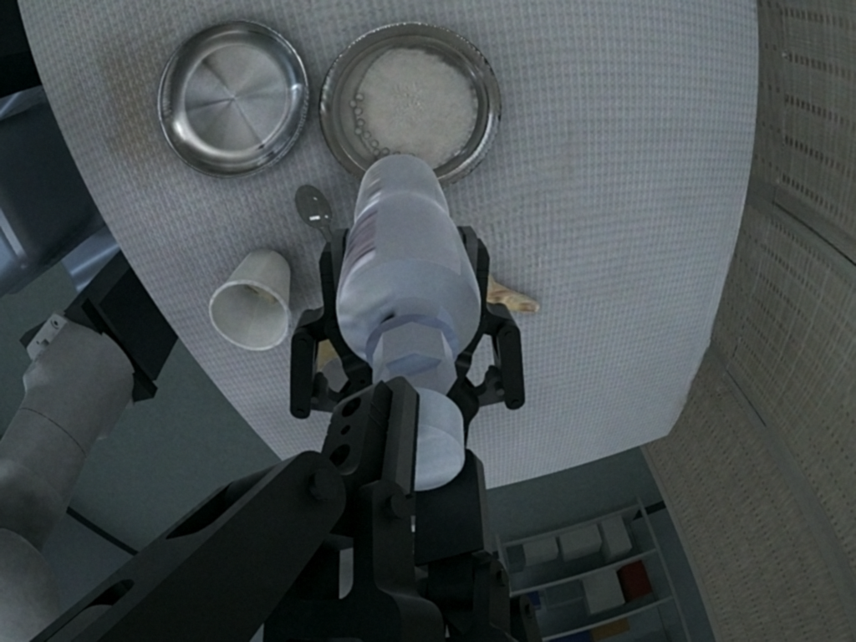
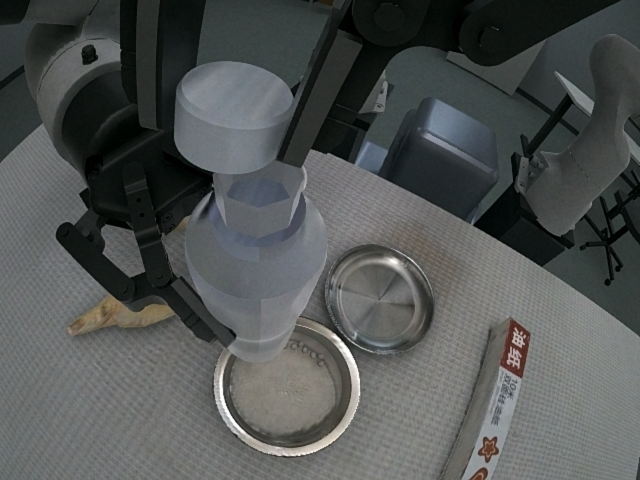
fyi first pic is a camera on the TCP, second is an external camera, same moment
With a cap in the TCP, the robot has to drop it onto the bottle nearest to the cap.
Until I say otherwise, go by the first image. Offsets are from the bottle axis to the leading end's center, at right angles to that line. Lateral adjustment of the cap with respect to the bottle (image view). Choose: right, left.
Right
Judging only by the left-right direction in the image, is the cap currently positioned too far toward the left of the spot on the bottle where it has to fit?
Yes
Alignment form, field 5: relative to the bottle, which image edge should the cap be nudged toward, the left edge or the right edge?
Right edge
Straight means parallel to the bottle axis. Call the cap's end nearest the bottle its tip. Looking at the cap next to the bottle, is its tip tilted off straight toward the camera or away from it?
Its tip is tilted off away from the camera.
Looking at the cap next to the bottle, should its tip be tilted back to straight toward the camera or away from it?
Its tip should be tilted back toward the camera.
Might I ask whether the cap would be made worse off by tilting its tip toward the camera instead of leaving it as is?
No
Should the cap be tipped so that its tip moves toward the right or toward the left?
Its tip should move toward the left.
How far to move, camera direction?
14 mm toward the camera.
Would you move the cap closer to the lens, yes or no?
Yes
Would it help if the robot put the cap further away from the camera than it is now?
No
